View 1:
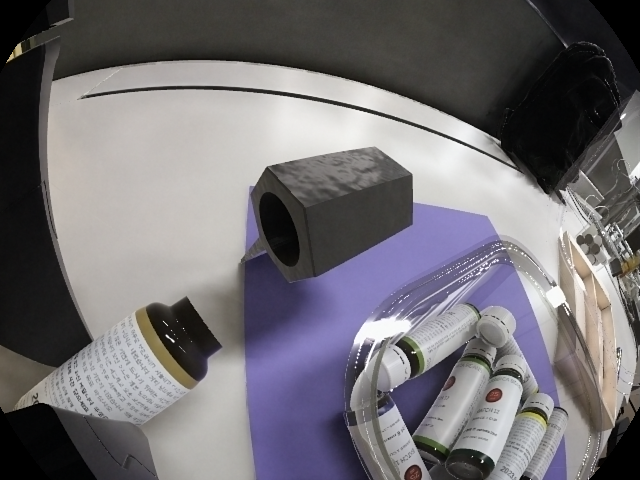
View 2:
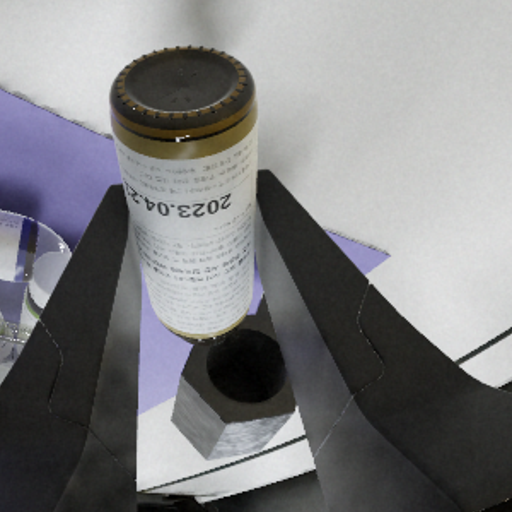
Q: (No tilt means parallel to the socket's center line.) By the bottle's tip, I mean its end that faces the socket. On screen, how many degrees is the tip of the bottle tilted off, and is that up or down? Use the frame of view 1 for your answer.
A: 10°, up

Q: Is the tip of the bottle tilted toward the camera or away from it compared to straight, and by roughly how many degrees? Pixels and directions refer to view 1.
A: Away from the camera, 2°

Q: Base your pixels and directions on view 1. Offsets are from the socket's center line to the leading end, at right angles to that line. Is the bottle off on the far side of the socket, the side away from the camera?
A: No

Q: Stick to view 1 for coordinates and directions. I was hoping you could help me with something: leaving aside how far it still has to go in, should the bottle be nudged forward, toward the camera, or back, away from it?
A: back

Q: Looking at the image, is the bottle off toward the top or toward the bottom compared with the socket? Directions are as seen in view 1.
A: It's off toward the bottom of the image.
